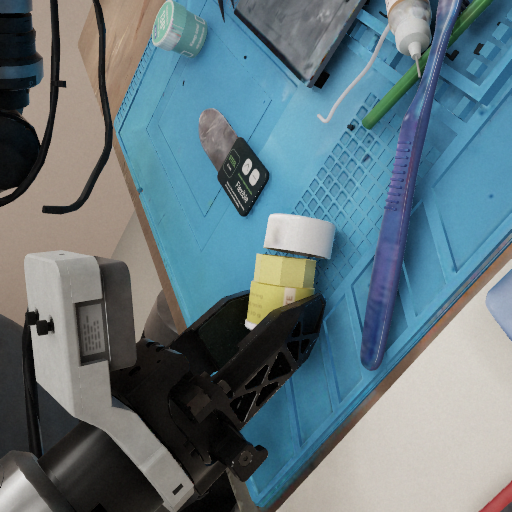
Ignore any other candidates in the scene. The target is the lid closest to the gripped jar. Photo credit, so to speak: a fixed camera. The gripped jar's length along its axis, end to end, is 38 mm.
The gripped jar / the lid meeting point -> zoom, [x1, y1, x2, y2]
[220, 230, 360, 370]
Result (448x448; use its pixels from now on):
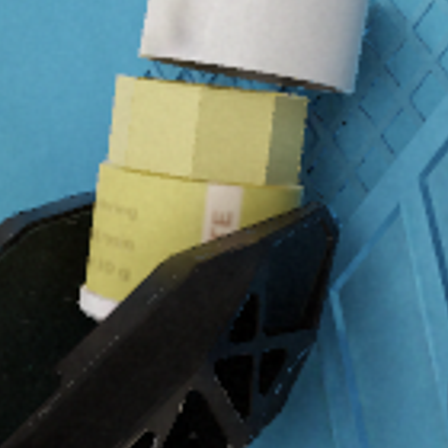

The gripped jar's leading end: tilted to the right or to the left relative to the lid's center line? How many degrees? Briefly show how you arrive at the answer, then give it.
Leading end at [211, 86]
20 mm back along its center line: [197, 210]
If it were straight, that would be at [190, 210]
The difference has a component of 6.5 px to the right
At about 6.28 px/mm, that's 6.5 / 6.28 = 1.0 mm
Its tail end leans asin(1.0 / 20) = 3° that way, so its leading end points to the left
=> 3° left

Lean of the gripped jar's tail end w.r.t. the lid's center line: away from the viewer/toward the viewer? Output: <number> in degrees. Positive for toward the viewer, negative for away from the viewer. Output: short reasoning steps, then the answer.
If it were straight, the gripped jar would be seen about 88° from end-on
It's seen about 91° from end-on
Its tail end leans 91 - 88 = 3° away from the viewer, so its leading end points toward the viewer
=> -3

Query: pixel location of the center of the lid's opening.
[245, 74]

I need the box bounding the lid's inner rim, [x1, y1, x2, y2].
[147, 56, 344, 91]

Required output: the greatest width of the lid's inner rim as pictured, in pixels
200

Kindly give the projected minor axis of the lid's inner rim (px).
10

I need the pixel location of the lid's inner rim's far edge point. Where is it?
[244, 78]

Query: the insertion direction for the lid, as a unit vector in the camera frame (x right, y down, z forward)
[0.17, -0.98, 0.03]

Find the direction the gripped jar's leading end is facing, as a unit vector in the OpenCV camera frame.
[0.12, -0.99, -0.03]

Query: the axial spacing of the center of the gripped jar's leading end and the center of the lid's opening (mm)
2.8

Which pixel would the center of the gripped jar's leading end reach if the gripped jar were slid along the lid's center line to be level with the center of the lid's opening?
[214, 69]

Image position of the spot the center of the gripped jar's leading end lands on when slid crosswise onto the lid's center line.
[242, 91]
